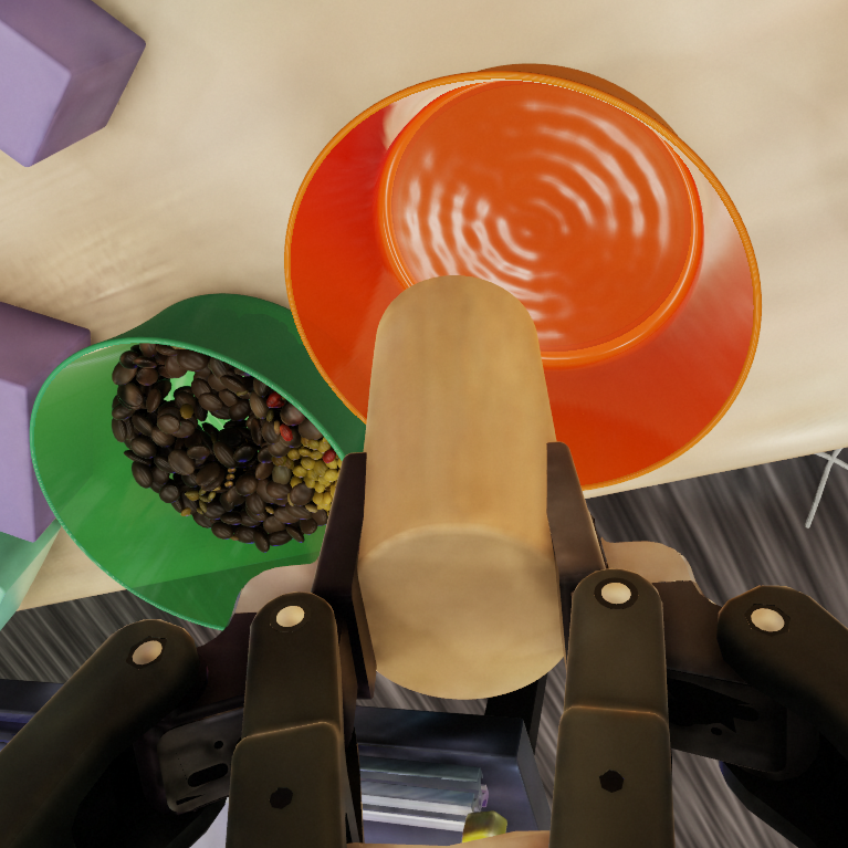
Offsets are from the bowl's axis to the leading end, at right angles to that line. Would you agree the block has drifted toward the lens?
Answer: No
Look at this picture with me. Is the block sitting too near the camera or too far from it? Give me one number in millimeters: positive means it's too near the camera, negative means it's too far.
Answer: -3.4 mm
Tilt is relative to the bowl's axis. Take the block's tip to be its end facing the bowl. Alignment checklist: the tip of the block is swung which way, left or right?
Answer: left
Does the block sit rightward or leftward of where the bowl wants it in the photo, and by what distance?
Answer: Leftward, 7.9 mm
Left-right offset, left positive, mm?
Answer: 7.9 mm
